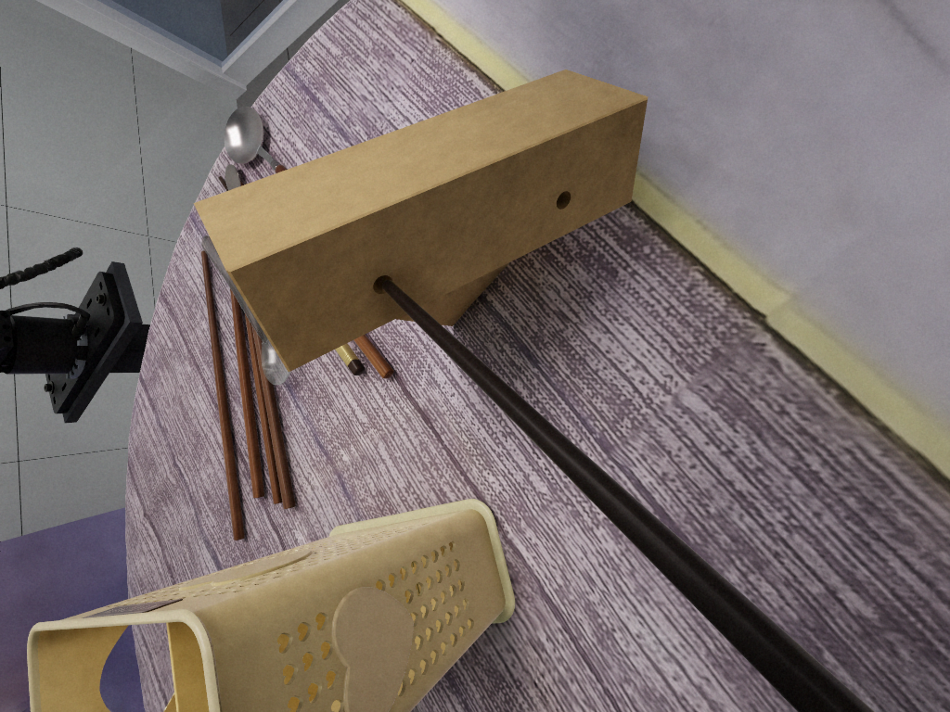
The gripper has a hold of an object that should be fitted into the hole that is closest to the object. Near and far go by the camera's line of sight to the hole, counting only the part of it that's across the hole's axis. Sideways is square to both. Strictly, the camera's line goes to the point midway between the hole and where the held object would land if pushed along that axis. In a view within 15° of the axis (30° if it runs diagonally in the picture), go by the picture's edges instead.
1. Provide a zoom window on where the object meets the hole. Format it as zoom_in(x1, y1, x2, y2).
zoom_in(340, 250, 440, 350)
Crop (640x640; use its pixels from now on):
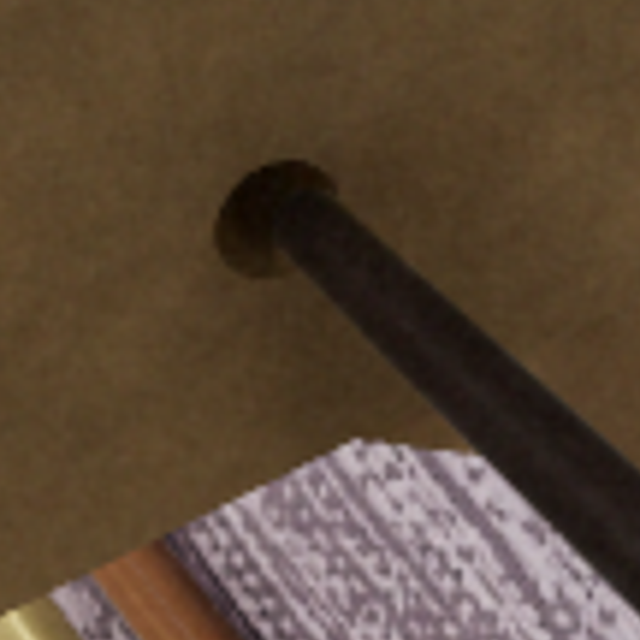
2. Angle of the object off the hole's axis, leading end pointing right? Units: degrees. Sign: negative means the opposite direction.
-3.4
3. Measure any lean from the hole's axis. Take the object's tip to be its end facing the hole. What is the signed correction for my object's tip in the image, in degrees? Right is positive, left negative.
3.4°
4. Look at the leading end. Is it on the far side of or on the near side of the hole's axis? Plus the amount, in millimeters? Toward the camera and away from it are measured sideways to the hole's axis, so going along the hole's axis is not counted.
near side, 0.5 mm
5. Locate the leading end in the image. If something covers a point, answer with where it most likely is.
(298, 215)
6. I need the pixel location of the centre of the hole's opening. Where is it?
(278, 221)
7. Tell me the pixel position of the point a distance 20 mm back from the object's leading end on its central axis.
(519, 427)
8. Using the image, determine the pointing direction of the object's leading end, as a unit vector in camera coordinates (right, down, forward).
[-0.60, -0.55, 0.58]
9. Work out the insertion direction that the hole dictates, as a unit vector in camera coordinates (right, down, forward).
[-0.55, -0.58, 0.60]
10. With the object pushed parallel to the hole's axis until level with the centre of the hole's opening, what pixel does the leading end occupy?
(286, 202)
